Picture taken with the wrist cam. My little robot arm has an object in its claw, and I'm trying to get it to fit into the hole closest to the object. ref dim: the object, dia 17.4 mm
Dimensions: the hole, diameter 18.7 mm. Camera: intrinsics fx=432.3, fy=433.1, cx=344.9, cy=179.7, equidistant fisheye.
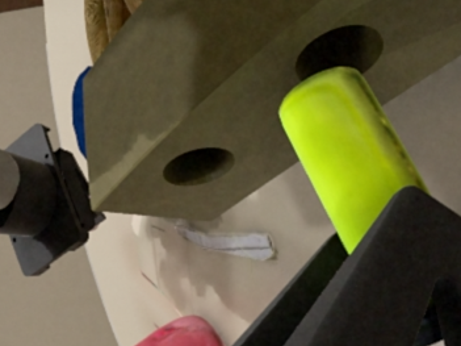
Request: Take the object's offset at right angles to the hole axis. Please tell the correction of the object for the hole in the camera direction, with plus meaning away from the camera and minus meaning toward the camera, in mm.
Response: +2.0 mm
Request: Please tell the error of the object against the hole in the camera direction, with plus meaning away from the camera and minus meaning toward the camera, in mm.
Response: -2.0 mm
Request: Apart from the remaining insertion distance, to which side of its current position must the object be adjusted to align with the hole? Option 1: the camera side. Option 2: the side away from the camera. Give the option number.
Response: 2
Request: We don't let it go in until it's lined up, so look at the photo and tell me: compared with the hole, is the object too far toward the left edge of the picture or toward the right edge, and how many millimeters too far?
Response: Toward the left edge, 6.5 mm
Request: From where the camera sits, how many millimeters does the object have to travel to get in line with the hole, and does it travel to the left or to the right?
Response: 6.5 mm, to the right
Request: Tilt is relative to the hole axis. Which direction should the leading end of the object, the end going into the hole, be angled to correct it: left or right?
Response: right
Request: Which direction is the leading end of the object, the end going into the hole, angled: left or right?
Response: left
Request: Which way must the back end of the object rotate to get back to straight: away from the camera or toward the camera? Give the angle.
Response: Toward the camera, 10°
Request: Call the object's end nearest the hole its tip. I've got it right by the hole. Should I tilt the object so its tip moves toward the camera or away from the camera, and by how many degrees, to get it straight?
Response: Tip away from the camera, 10°
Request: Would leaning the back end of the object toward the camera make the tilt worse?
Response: No
